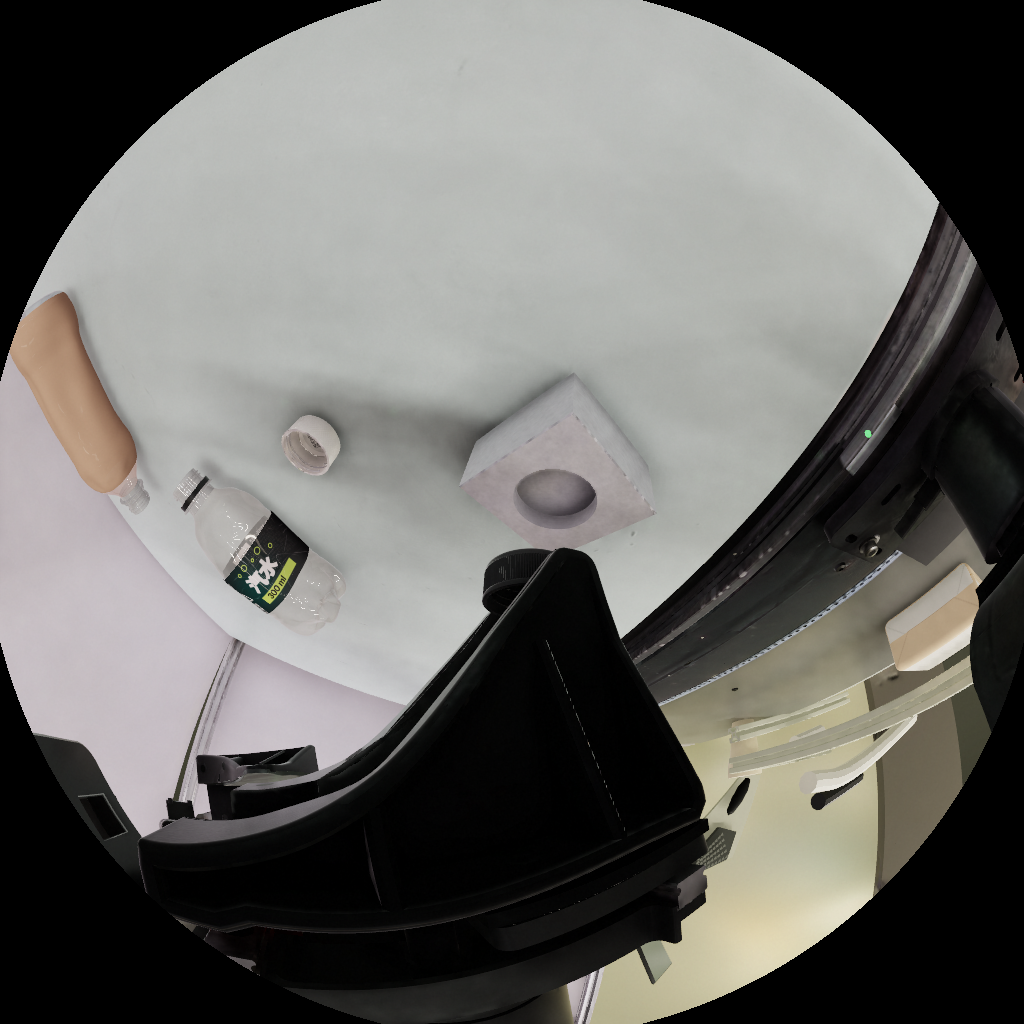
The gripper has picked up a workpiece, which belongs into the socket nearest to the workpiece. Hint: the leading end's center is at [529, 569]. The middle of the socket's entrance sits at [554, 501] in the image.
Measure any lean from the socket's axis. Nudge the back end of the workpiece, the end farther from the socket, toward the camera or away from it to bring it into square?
Toward the camera
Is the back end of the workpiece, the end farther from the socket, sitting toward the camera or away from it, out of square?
Away from it
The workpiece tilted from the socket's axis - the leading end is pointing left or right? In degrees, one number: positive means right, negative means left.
-8
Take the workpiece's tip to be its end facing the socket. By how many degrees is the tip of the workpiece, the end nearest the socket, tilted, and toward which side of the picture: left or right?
8° to the left
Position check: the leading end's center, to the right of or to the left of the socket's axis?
left
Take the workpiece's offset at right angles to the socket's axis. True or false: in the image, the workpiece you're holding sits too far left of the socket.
True
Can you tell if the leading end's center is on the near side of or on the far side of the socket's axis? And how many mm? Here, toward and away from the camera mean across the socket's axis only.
1.9 mm to the far side
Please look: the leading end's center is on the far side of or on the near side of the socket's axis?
far side
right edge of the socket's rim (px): [596, 506]
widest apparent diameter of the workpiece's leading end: 88 px
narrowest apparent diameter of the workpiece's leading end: 42 px
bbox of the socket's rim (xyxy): [513, 468, 597, 529]
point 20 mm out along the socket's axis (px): [550, 542]
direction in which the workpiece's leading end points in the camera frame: [0.01, -0.79, 0.61]
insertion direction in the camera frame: [0.15, -0.73, 0.67]
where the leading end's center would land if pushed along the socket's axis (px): [539, 503]
